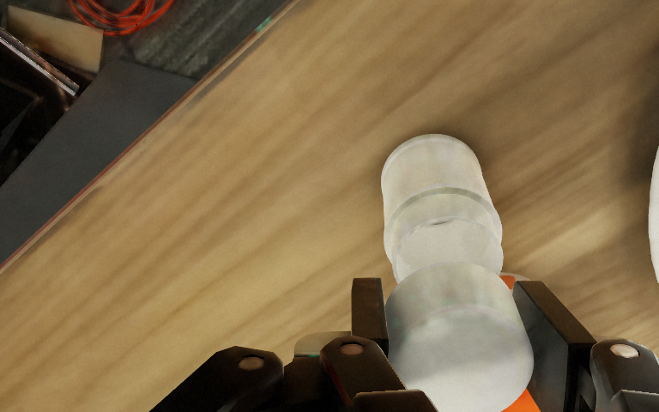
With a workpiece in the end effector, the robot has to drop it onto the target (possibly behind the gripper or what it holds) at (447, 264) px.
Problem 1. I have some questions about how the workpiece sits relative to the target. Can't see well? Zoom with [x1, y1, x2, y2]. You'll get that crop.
[300, 172, 540, 412]
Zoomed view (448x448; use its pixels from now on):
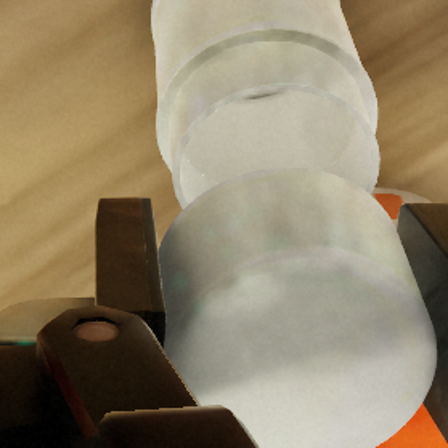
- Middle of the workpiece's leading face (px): (277, 271)
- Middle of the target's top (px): (276, 172)
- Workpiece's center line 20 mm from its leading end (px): (303, 374)
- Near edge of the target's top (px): (259, 87)
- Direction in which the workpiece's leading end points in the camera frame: [0.00, -0.46, 0.89]
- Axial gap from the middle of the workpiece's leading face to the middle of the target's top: 18.1 mm
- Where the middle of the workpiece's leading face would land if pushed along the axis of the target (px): (260, 188)
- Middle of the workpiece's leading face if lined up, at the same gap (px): (294, 254)
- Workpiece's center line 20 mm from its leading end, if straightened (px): (299, 383)

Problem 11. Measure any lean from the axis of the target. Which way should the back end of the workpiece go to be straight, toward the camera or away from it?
Away from the camera, by 4°.

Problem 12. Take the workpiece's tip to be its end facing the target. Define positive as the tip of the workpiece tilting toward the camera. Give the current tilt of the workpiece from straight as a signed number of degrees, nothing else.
-4

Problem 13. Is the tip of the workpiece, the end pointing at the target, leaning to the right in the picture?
No

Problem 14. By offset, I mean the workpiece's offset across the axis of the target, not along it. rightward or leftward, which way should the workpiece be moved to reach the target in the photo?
rightward

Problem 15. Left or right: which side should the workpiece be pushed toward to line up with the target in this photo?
right

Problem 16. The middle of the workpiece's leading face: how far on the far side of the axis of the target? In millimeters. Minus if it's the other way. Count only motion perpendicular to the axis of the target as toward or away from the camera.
2.3
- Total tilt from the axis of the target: 4 degrees
